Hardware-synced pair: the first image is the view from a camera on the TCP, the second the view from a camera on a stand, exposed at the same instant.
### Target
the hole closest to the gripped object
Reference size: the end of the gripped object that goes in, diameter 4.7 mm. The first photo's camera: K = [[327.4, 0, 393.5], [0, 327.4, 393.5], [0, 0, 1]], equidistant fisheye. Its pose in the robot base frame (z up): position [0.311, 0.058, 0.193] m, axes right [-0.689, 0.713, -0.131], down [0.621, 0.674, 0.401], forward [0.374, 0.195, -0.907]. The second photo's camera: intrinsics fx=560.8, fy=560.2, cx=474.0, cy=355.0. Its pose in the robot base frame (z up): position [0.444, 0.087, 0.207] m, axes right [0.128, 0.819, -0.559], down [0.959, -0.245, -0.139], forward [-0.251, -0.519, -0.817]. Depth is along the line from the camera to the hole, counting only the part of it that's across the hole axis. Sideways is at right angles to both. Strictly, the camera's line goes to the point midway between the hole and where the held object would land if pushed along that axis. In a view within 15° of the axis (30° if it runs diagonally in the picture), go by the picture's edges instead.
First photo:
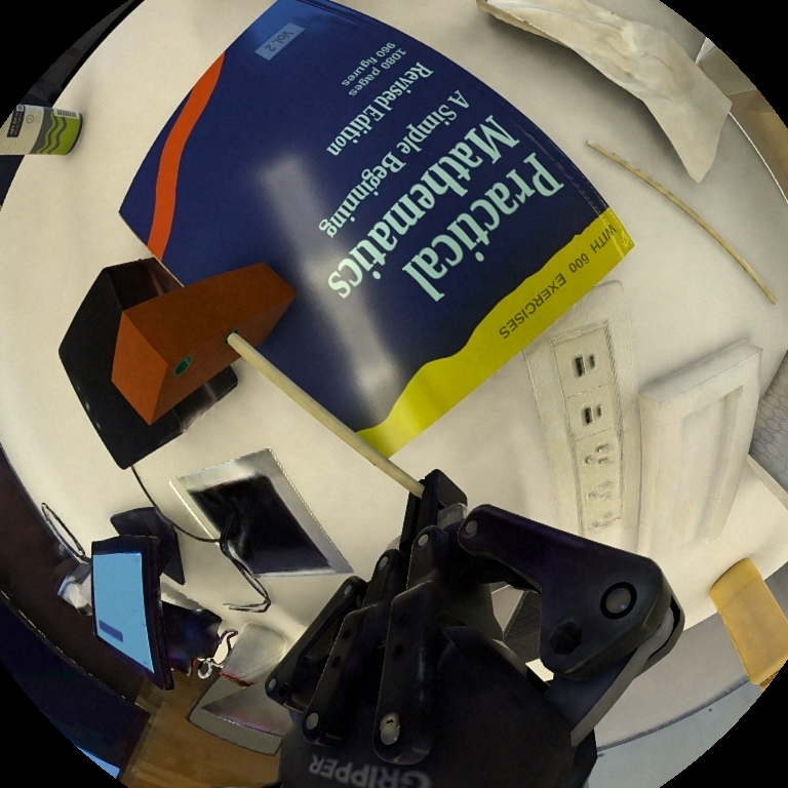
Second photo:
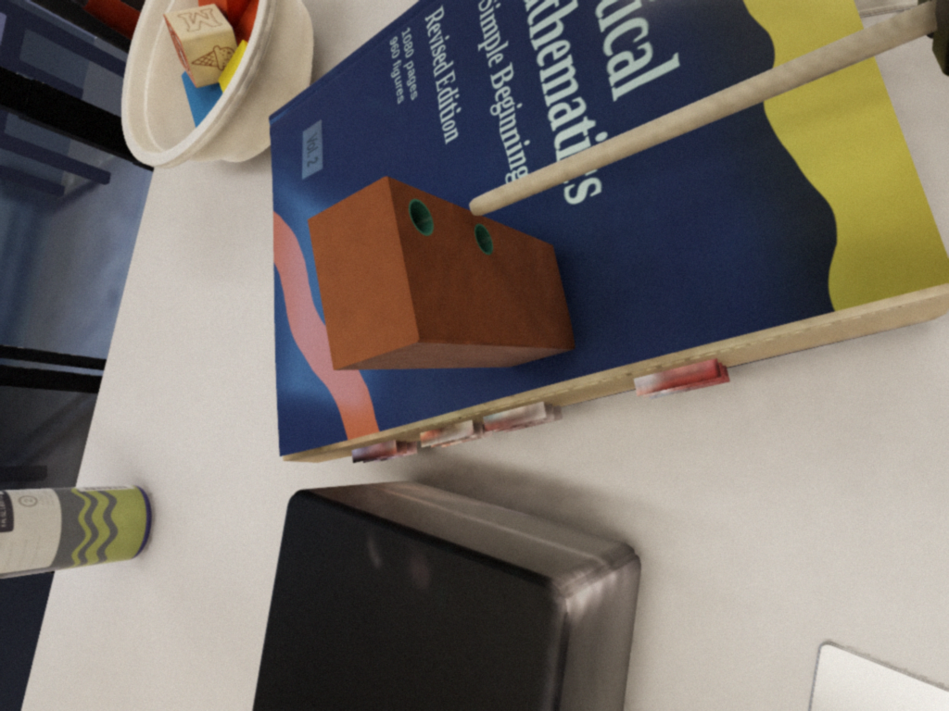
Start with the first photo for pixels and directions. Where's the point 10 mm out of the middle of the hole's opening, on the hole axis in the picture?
[249, 354]

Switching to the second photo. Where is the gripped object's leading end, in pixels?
[472, 209]

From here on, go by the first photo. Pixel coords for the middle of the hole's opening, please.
[231, 336]

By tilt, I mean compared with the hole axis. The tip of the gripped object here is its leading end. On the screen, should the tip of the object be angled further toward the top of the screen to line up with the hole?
Yes

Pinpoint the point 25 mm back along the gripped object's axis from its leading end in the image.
[283, 382]

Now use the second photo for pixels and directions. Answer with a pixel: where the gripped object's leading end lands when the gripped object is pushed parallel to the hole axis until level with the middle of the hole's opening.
[465, 212]

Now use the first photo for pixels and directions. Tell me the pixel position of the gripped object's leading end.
[230, 336]

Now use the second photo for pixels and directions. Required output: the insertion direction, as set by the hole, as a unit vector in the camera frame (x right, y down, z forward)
[-0.82, 0.25, 0.52]

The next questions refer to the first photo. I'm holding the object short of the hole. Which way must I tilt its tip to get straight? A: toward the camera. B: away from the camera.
B

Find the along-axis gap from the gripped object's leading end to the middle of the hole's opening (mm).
2 mm

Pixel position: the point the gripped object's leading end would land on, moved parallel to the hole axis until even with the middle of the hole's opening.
[225, 332]

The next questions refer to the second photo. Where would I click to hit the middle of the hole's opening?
[483, 239]

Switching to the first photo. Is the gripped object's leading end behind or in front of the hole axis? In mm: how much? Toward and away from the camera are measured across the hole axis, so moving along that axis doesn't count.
In front, 9 mm

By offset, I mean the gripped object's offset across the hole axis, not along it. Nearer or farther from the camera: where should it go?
farther

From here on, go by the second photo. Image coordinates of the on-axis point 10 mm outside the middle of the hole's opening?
[517, 224]

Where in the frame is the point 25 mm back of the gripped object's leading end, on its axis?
[568, 169]

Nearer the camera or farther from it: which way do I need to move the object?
Farther from it.

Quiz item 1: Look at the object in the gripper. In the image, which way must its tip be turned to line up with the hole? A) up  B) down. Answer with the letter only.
B
